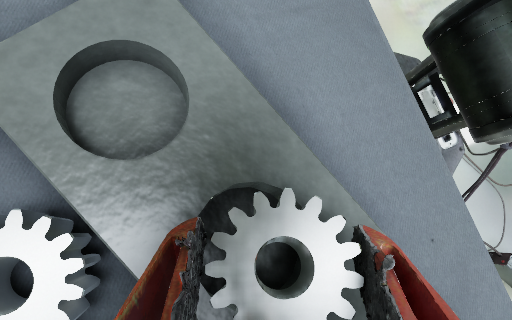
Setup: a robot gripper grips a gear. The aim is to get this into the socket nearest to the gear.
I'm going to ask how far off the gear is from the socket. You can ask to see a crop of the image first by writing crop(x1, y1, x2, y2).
crop(120, 50, 390, 320)
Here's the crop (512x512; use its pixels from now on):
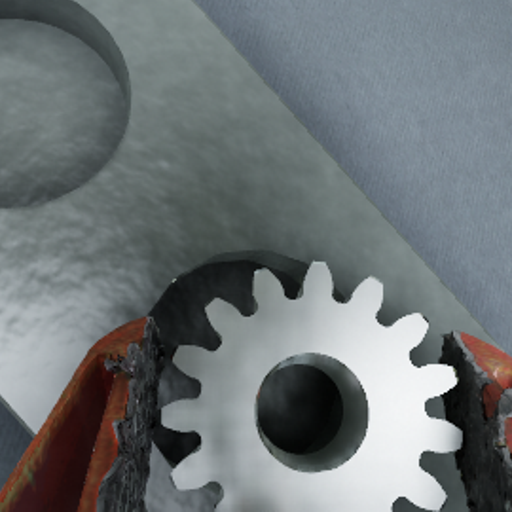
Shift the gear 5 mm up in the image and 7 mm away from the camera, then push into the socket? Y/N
No. That move goes the wrong way. Swing the gear's tail end 14.5° away from the camera, pivoting on its leading end. Move the gear 5 mm up in the image and 7 mm toward the camera. Then guide it straight in.
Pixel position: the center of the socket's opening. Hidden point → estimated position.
[256, 368]
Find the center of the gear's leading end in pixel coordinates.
[299, 408]
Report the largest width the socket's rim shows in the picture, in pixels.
248
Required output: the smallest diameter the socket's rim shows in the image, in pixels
233
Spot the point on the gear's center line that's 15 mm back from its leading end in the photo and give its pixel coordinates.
[306, 410]
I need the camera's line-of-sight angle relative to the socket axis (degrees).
14.2
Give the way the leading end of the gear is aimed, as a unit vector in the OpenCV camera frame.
[0.00, 0.28, 0.96]
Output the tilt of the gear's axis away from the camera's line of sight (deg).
3.9
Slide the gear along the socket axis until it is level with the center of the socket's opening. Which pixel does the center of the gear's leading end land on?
[287, 405]
